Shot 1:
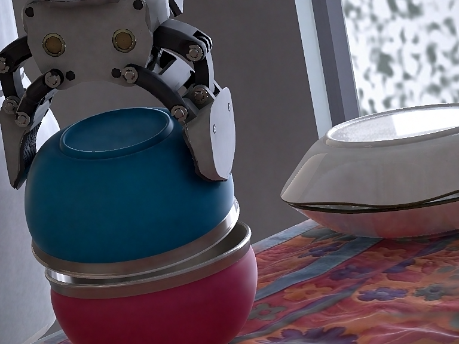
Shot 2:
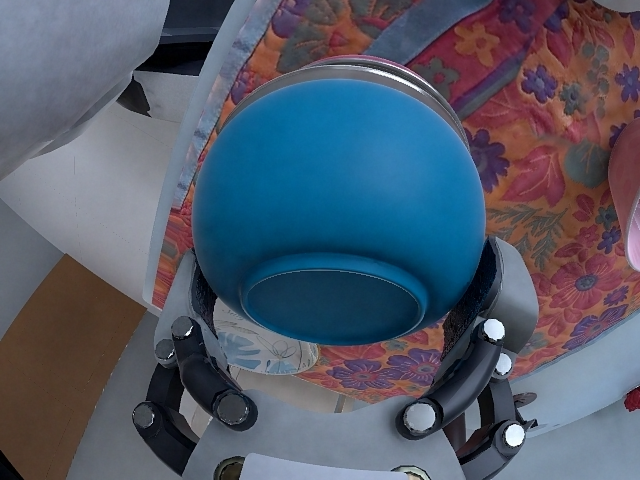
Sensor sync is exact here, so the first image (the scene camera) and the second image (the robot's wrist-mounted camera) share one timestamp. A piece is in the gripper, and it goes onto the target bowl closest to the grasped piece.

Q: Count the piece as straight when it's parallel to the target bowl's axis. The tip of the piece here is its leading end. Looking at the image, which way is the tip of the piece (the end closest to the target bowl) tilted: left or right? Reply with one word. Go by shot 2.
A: left
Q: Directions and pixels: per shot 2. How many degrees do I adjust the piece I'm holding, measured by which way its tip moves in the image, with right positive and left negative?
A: 5°
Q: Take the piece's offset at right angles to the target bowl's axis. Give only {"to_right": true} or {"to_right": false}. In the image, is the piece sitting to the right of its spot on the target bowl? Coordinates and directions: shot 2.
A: {"to_right": false}
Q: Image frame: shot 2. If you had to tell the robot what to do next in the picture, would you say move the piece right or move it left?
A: I'd say move it right.
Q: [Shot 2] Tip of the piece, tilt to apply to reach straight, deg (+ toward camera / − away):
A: -10°
